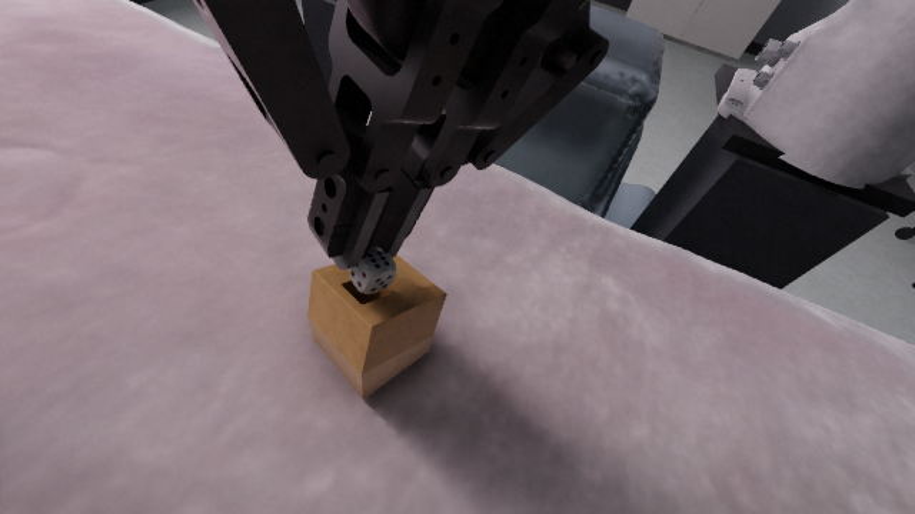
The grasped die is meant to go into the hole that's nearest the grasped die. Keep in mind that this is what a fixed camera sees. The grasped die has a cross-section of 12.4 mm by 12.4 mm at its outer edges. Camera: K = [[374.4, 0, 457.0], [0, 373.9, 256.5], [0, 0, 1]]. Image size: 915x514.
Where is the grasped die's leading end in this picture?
x=367, y=281
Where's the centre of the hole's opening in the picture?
x=366, y=288
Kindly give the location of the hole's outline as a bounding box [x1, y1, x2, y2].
[340, 274, 391, 304]
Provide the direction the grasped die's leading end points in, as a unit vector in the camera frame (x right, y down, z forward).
[-0.45, 0.66, 0.60]
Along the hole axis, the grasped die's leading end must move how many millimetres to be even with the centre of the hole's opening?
3.5 mm
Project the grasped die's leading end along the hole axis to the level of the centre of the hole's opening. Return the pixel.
x=366, y=288
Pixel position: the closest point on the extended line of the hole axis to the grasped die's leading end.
x=367, y=281
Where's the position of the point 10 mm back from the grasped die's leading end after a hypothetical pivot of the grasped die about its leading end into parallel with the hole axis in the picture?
x=371, y=259
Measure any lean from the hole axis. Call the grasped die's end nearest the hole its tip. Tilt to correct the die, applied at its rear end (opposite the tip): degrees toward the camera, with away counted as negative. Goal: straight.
-11°
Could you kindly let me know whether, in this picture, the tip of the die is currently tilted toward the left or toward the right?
The tip is tilted toward the left.
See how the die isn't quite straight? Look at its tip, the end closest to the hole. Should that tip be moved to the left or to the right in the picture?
Right
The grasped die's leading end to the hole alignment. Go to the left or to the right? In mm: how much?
0.0 mm
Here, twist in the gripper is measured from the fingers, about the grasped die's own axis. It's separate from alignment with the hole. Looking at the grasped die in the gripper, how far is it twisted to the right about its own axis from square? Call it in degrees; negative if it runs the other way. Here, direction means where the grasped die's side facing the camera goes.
-1
